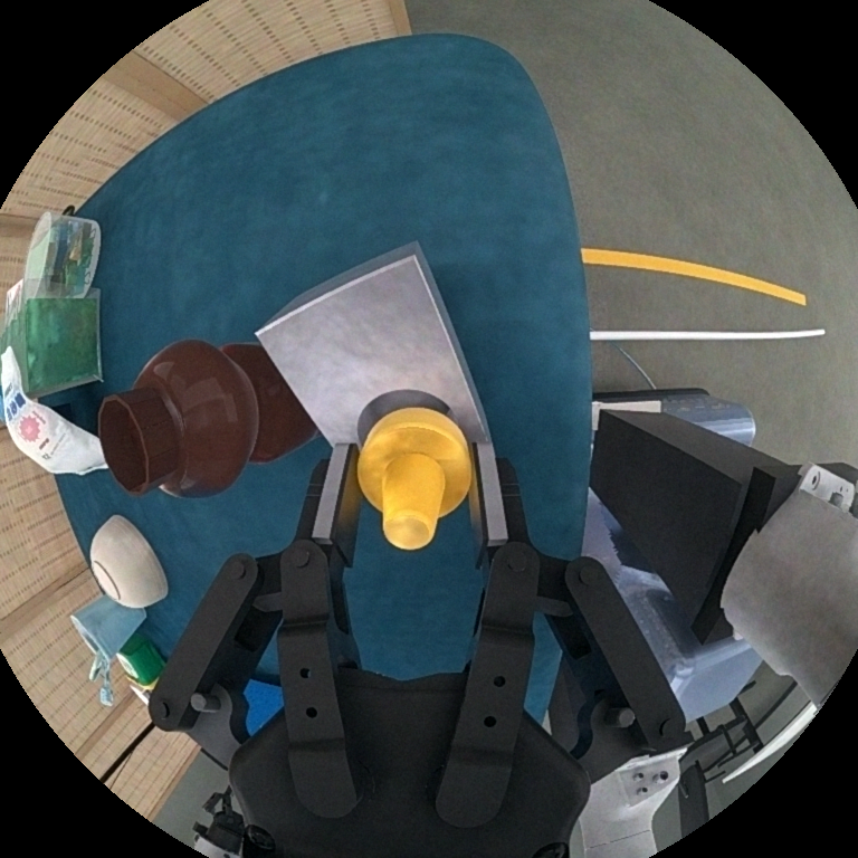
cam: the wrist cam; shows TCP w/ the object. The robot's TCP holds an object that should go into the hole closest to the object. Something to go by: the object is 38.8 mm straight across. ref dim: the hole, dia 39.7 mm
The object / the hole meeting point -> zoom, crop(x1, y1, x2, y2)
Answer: crop(230, 300, 570, 640)
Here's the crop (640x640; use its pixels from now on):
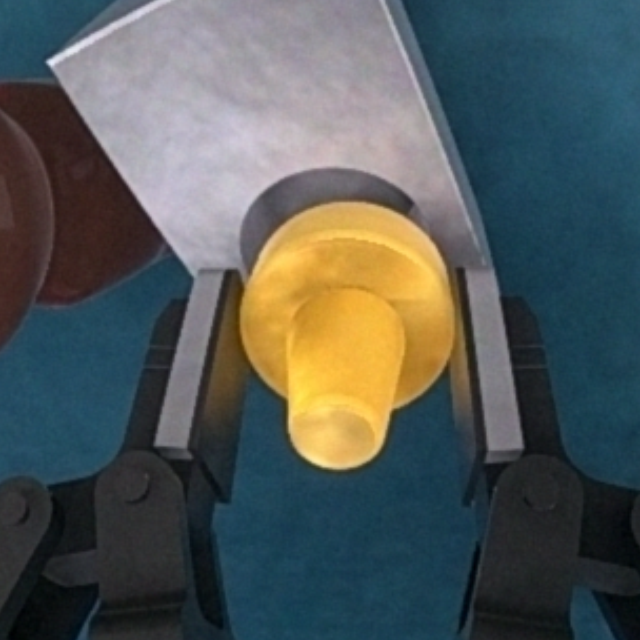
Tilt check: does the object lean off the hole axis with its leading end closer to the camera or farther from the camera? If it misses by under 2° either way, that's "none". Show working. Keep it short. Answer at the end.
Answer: Leading end at (350,290)
30 mm back along its center line: (342,377)
If it were straight, that would be at (348,411)
The difference has a component of 29.1 px closer to the camera
At about 3.76 px/mm, that's 29.1 / 3.76 = 7.7 mm
Its rear end leans asin(7.7 / 30) = 15° that way, so its leading end points farther from the camera
=> Farther
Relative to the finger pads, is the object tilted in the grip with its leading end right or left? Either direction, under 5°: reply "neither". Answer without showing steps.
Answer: neither
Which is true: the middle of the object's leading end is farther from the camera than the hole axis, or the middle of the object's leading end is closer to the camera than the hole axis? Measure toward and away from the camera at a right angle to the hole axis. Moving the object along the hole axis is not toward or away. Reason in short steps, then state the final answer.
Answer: Leading end at (350,290), hole at (334,250)
Gap along the axis ≈ 8.0 mm
Pushed straight in, it lands at (351,265)
Its miss has a component of 14.6 px farther from the camera
Scale that way ≈ 3.71 px/mm
Offset = 14.6 / 3.71 = 3.9 mm
=> Farther
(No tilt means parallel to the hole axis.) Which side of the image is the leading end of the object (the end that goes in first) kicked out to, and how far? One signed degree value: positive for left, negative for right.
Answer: -2°
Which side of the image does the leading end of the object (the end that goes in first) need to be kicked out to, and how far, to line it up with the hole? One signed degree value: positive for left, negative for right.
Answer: 2°
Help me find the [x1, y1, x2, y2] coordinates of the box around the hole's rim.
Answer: [239, 167, 431, 318]
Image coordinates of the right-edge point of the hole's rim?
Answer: (430,253)
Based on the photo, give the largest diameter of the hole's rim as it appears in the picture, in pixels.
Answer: 192 px
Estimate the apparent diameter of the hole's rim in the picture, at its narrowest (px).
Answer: 150 px
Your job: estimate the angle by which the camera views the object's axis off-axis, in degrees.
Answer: 28°
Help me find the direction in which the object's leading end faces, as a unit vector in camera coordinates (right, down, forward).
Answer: [0.01, -0.39, 0.92]
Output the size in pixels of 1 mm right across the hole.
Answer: 4.9
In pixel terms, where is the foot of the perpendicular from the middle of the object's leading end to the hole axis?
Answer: (333,275)
